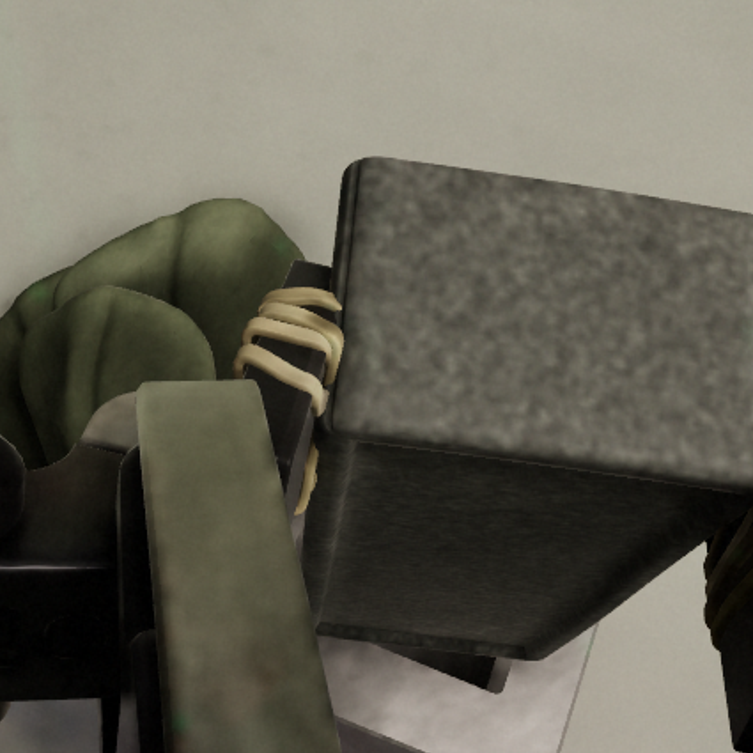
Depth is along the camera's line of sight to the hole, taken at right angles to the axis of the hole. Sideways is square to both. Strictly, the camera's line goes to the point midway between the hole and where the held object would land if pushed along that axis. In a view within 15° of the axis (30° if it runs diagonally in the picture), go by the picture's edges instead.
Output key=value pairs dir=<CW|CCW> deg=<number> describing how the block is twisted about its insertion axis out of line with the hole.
dir=CCW deg=15
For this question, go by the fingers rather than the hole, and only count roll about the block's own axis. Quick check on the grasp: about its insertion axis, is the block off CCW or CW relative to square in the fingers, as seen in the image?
CCW
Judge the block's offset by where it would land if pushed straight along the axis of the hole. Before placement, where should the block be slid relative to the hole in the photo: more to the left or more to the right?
It should be slid more to the left.
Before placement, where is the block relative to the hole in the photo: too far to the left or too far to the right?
It's too far to the right.
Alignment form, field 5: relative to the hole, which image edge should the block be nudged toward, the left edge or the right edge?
Left edge
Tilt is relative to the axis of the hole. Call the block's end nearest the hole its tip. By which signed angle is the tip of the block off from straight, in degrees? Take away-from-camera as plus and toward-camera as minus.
+10°
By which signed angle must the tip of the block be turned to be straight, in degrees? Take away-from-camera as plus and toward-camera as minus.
-10°
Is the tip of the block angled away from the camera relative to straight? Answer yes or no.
yes
